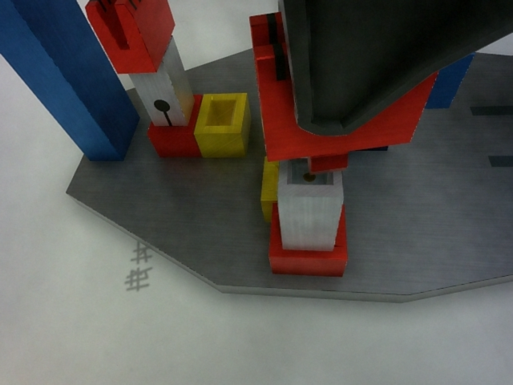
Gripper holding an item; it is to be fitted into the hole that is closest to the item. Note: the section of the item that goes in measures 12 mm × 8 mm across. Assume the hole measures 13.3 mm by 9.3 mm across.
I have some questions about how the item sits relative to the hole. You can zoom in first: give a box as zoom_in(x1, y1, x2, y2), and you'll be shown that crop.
zoom_in(260, 90, 400, 230)
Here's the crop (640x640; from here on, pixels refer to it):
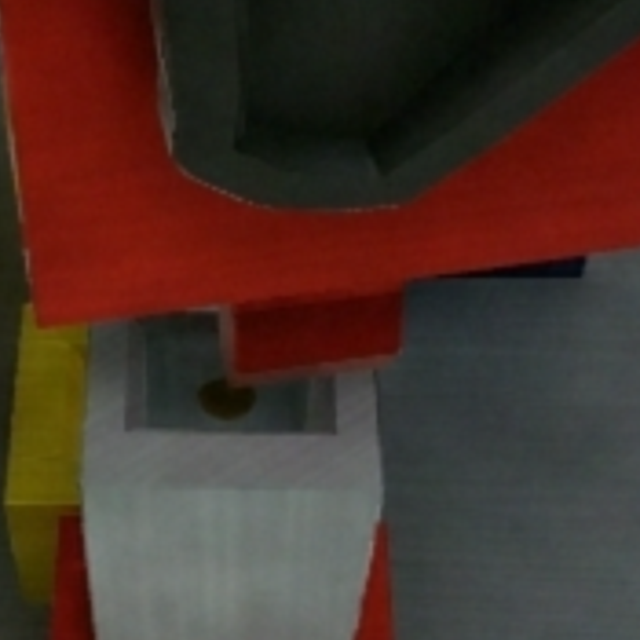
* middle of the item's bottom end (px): (303, 358)
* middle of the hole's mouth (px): (229, 371)
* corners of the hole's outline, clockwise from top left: (136, 317), (324, 317), (328, 428), (131, 426)
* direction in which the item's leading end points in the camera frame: [0.10, 0.56, 0.82]
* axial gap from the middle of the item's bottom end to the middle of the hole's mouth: 0.6 mm
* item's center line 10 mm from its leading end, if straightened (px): (312, 271)
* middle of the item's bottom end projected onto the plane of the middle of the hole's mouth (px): (302, 362)
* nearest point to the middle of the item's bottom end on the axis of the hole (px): (229, 366)
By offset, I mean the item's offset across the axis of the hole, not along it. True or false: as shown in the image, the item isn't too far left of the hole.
True
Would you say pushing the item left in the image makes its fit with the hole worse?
No
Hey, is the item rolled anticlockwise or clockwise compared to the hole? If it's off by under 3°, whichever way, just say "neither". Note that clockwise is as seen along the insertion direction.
anticlockwise
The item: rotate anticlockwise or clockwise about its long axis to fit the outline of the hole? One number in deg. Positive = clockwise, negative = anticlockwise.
11
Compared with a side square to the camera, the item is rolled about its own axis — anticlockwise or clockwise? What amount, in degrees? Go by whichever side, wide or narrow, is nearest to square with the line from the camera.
17° anticlockwise
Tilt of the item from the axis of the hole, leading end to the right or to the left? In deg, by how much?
0°
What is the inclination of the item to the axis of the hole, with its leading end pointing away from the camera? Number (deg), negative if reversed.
-1
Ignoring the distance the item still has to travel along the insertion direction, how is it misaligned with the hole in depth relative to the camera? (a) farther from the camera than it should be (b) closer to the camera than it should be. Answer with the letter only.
a
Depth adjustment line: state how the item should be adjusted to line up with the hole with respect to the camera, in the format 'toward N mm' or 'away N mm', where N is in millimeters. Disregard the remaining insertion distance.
toward 1.2 mm
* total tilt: 1°
